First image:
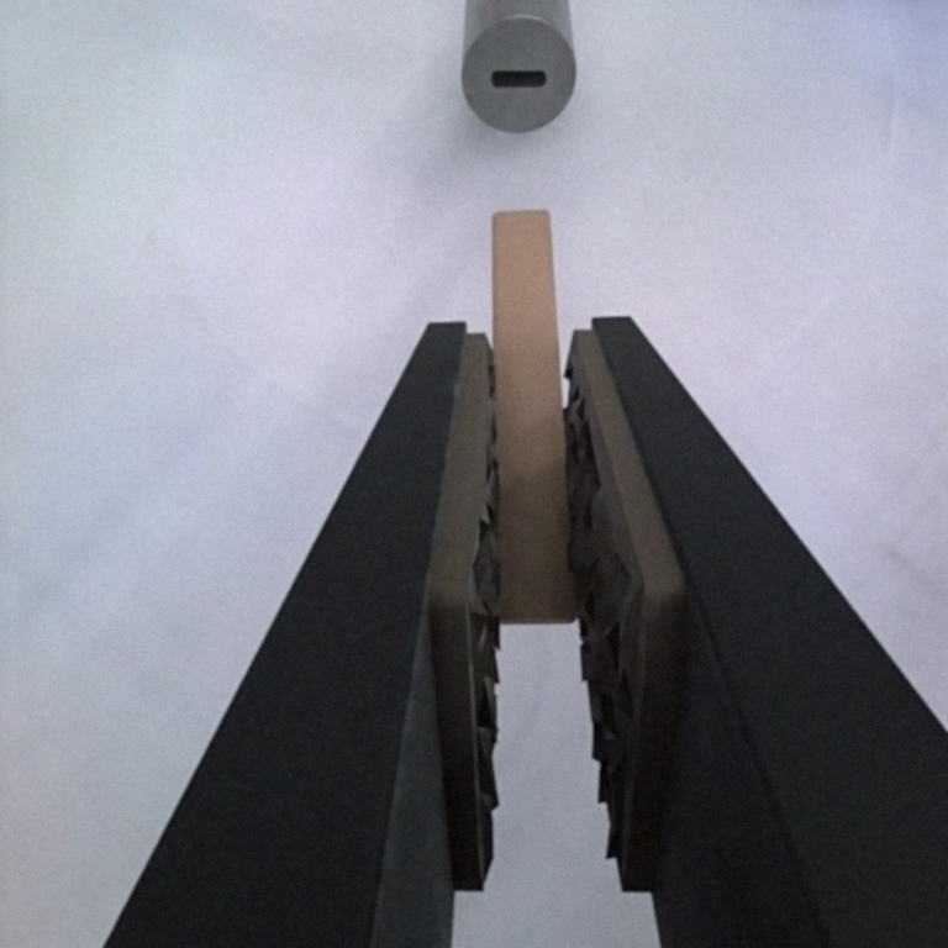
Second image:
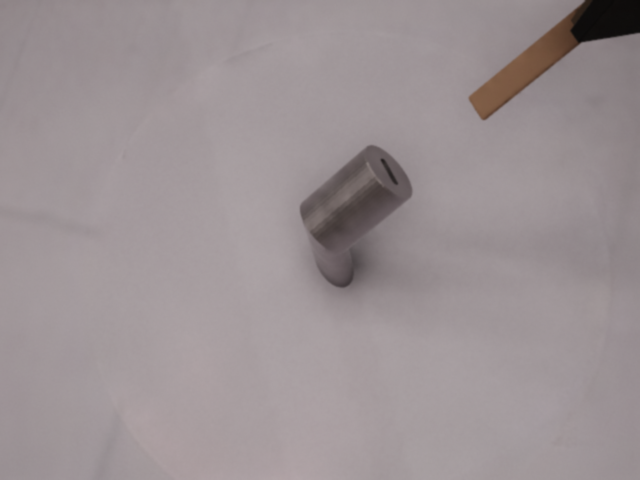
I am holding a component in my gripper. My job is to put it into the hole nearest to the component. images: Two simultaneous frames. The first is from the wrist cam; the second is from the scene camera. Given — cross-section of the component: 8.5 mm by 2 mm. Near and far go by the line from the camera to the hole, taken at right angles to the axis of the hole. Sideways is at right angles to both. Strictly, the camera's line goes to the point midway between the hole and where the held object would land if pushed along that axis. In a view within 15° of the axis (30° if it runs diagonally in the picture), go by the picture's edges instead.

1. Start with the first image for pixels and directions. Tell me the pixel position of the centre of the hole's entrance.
(518, 79)
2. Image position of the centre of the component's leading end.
(520, 213)
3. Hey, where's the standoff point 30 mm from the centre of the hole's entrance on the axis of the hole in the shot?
(521, 185)
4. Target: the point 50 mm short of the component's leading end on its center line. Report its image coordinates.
(531, 508)
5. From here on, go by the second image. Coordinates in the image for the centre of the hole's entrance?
(389, 171)
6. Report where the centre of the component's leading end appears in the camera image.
(475, 109)
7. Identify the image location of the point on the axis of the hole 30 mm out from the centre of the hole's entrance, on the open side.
(467, 105)
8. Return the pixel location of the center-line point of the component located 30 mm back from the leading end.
(560, 40)
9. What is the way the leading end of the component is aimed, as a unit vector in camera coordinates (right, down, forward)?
[-0.71, 0.58, 0.40]
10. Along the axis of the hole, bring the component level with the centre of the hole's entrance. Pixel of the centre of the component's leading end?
(398, 173)
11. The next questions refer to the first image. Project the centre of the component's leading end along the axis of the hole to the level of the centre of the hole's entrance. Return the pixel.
(518, 108)
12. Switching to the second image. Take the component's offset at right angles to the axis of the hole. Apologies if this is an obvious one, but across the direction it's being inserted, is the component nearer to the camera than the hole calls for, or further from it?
further
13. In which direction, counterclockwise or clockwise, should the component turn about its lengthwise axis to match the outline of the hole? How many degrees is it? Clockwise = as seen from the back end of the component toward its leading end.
clockwise, 2°
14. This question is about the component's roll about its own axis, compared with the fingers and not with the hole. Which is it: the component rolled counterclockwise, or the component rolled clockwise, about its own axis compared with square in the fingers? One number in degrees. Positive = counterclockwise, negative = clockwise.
0
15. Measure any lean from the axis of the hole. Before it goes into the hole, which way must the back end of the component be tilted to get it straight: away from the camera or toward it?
The back end must be tilted 3° toward the camera.
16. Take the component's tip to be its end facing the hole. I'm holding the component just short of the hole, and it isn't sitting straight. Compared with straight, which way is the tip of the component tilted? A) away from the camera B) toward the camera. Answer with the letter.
B
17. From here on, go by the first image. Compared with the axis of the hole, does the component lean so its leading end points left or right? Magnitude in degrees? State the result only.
0°
